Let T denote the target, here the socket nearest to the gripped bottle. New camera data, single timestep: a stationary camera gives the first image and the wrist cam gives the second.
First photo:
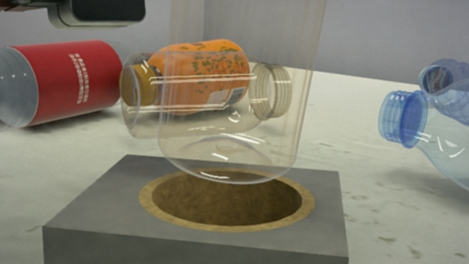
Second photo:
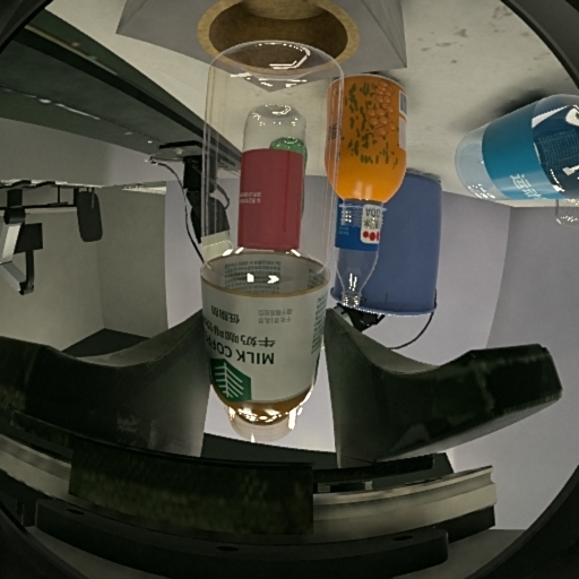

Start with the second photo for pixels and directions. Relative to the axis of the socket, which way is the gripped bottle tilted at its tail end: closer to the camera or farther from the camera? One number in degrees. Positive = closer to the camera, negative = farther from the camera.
-9
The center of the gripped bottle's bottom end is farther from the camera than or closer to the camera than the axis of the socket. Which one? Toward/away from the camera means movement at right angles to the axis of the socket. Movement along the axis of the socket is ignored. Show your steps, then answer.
The second photo: leading end at [276, 61], socket at [277, 39]
The first photo: leading end at [225, 159], socket at [227, 195]
Let g be the gap along the axis, d the offset away from the second photo's camera, and s the offset to the right in the second photo
s ≈ 0.4 mm
In the second photo it looks 9.1 mm out along the axis: 0.81 g + 0.58 d = 9.1
In the first photo it looks 12.8 mm out along the axis: 0.93 g - 0.27 d + 0.23 s = 12.8
Solving: g = 13.0 mm, d = -2.4 mm
Answer: Closer
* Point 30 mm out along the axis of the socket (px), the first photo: [230, 115]
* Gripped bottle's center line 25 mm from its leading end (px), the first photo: [234, 94]
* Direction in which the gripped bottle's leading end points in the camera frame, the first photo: [-0.14, 0.93, 0.35]
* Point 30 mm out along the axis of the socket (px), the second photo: [272, 101]
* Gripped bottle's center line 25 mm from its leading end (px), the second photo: [272, 120]
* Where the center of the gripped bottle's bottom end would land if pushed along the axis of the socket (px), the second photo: [279, 36]
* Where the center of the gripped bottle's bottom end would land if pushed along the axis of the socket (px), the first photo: [223, 192]
